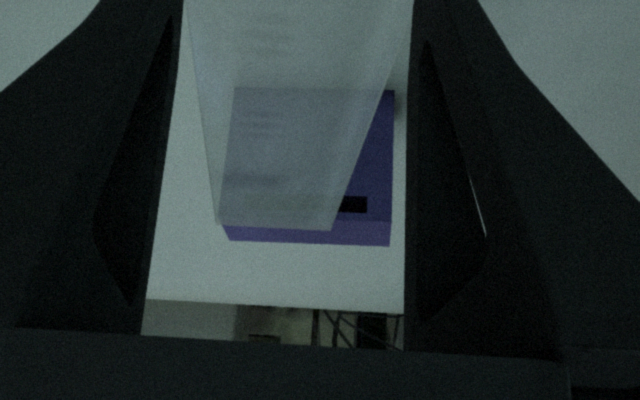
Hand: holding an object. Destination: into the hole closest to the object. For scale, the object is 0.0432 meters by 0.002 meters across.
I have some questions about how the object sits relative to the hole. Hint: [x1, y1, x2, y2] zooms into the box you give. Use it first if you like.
[50, 0, 440, 390]
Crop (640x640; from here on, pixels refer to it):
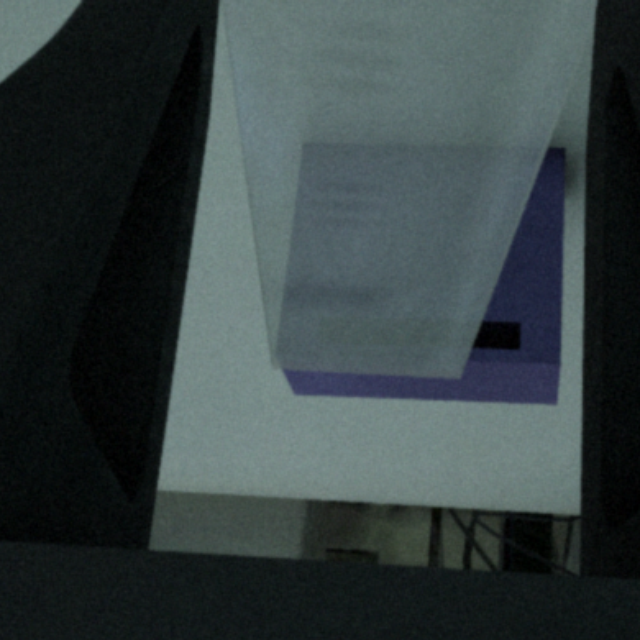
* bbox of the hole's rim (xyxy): [317, 315, 520, 349]

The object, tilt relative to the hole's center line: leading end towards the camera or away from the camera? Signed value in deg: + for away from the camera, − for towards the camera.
7

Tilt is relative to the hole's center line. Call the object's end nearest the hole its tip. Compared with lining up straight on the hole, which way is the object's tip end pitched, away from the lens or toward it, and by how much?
Away from the lens, 7°
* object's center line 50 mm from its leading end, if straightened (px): [336, 271]

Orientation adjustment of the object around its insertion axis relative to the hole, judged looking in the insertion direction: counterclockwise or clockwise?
clockwise

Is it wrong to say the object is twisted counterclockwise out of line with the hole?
No
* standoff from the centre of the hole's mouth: 6.2 mm
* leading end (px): [367, 369]
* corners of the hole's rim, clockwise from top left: [320, 315], [520, 322], [519, 349], [317, 342]
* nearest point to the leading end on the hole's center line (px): [417, 321]

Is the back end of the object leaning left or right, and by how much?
Right, 8°

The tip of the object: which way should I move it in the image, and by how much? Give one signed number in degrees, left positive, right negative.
-8°
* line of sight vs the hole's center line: 24 degrees
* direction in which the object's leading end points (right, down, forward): [-0.10, 0.33, 0.94]
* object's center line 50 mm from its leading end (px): [376, 290]

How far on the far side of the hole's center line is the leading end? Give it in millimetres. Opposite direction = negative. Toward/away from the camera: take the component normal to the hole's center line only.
-8.7

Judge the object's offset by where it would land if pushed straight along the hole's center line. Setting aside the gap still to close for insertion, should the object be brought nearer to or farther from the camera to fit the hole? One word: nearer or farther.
farther

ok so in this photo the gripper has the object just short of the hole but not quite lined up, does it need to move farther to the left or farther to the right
farther to the right
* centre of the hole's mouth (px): [419, 332]
